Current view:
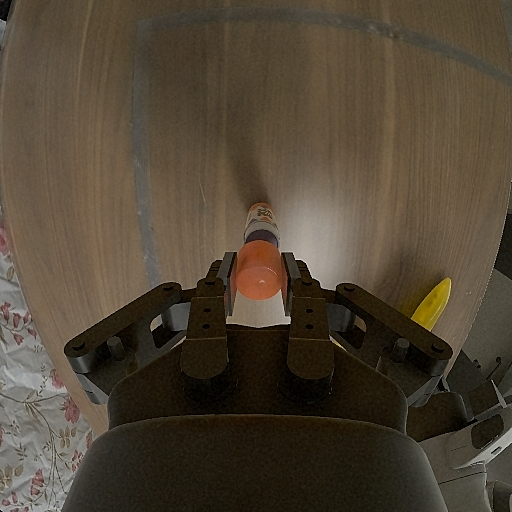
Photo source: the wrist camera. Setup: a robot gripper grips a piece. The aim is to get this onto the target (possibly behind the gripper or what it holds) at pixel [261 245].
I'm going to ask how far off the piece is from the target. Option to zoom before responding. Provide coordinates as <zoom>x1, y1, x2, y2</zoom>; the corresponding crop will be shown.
<zoom>220, 190, 320, 290</zoom>
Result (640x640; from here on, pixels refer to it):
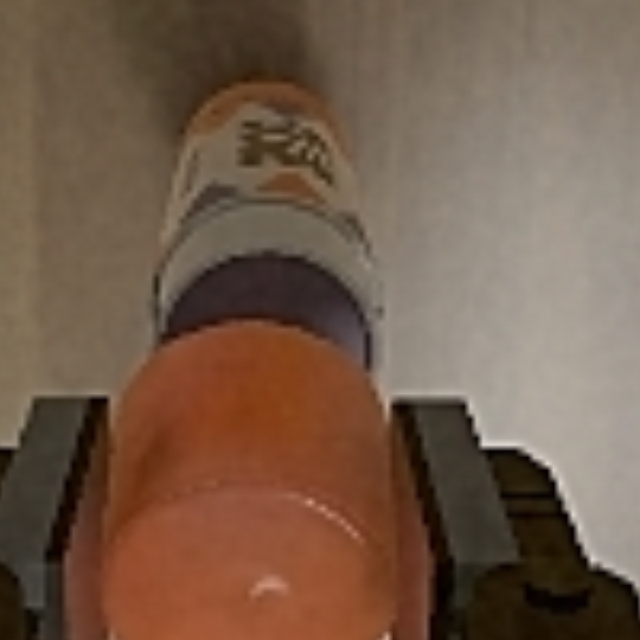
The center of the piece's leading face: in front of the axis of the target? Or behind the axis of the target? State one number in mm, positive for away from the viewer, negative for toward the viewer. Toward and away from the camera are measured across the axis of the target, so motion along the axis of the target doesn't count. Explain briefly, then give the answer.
Leading end at (251, 440), target at (266, 355)
Gap along the axis ≈ 16.5 mm
Pushed straight on, it lands at (252, 383)
Its miss has a component of 27.5 px away from the viewer
Scale that way ≈ 8.8 px/mm
Offset = 27.5 / 8.8 = 3.1 mm
Final answer: 3.1
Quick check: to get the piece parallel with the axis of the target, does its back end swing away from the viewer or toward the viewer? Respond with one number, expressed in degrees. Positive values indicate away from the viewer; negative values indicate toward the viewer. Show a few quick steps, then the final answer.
Leading end at (251, 440)
20 mm back along its center line: (248, 567)
If it were straight, that would be at (250, 525)
The difference has a component of 43.9 px away from the viewer
At about 10.23 px/mm, that's 43.9 / 10.23 = 4.3 mm
Its back end leans asin(4.3 / 20) = 12° that way, so its leading end points toward the viewer
Final answer: -12
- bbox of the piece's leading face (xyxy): [113, 321, 388, 549]
